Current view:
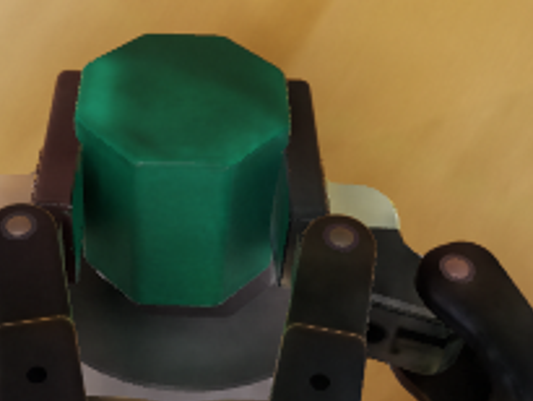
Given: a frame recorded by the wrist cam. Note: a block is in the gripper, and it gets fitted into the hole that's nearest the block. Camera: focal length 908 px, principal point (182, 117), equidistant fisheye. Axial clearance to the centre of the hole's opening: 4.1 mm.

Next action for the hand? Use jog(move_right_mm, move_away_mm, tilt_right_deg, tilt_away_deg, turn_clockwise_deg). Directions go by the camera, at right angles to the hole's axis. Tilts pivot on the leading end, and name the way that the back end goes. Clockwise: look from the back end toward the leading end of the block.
jog(2.4, 1.4, 0, 1, 0)
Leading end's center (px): (178, 235)
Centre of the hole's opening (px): (189, 244)
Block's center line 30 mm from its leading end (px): (182, 124)
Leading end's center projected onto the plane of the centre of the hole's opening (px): (178, 249)
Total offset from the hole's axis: 3 mm
